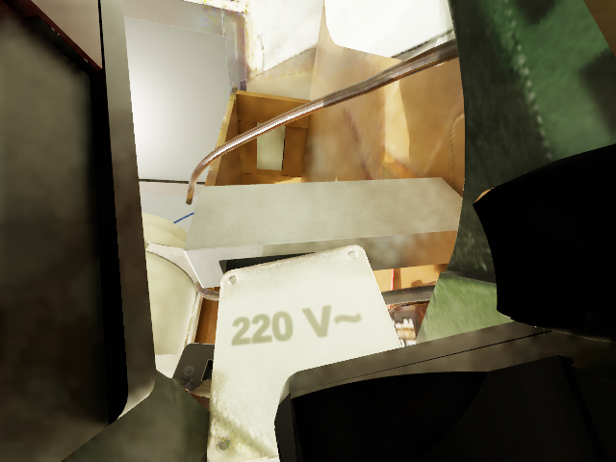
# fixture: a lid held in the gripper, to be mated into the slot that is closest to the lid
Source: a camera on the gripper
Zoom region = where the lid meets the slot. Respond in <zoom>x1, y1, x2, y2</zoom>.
<zoom>170, 130, 470, 430</zoom>
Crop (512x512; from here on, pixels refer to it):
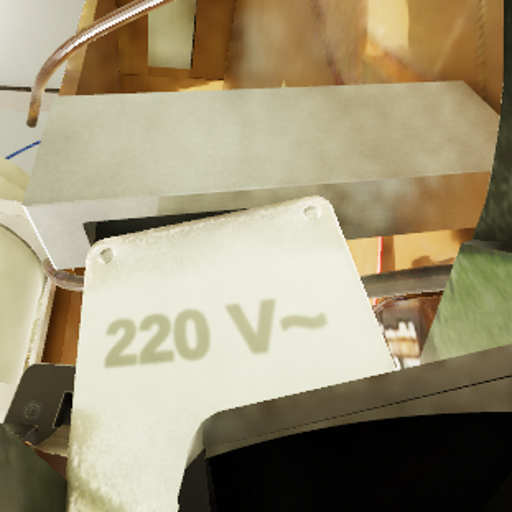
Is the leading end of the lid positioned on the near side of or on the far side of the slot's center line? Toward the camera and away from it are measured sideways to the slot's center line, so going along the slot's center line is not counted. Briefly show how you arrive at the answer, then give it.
Leading end at (210, 228), slot at (212, 227)
Gap along the axis ≈ 1.4 mm
Pushed straight in, it lands at (210, 224)
Its miss has a component of 2.8 px to the near side
Scale that way ≈ 1.73 px/mm
Offset = 2.8 / 1.73 = 1.6 mm
Answer: Near side
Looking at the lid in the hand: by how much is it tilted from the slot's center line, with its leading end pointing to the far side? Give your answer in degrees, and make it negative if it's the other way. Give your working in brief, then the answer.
Leading end at (210, 228)
50 mm back along its center line: (233, 389)
If it were straight, that would be at (233, 386)
The difference has a component of 4.0 px to the far side
At about 1.17 px/mm, that's 4.0 / 1.17 = 3.4 mm
Its rear end leans asin(3.4 / 50) = 4° that way, so its leading end points to the near side
Answer: -4
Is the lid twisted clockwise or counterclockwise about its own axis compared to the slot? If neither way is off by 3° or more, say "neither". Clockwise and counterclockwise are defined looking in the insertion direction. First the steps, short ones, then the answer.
Across its leading end, its midline runs from (101, 250) to (320, 205)
Matched to the slot, that would run from (94, 239) to (317, 217)
So it's rolled about 11° counterclockwise
Answer: Counterclockwise
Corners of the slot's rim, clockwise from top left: (81, 222), (331, 201), (320, 231), (93, 253)
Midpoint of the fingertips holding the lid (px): (238, 434)
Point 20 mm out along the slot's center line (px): (219, 278)
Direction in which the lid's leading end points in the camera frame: [-0.16, -0.75, 0.64]
